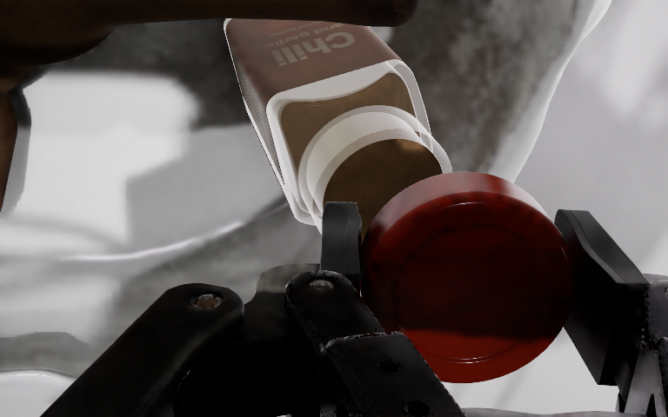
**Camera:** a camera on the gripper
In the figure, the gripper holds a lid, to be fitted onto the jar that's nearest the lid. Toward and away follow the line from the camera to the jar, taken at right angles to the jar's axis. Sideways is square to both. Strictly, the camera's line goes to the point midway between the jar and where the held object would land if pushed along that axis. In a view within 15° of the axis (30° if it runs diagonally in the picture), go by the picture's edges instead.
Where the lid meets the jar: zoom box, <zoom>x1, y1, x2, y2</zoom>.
<zoom>240, 27, 630, 417</zoom>
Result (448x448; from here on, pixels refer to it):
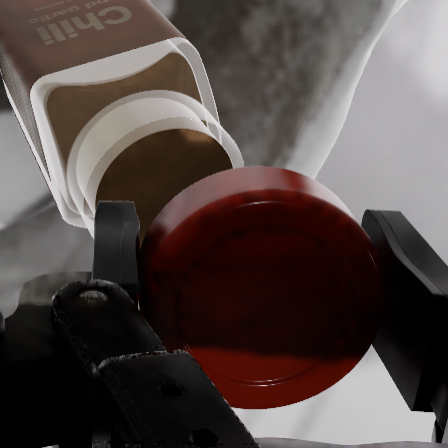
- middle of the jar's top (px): (166, 194)
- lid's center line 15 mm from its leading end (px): (264, 307)
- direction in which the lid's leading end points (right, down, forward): [-0.01, -0.34, 0.94]
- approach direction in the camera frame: [-0.28, -0.51, 0.81]
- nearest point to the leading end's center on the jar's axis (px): (222, 277)
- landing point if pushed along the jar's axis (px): (190, 191)
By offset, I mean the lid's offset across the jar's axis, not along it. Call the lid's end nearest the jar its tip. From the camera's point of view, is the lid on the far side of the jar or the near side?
The far side
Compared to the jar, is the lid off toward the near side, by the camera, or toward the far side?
Toward the far side, 3.2 mm.
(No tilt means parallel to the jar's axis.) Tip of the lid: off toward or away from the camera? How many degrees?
Away, 19°
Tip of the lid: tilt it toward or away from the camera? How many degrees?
Toward, 19°
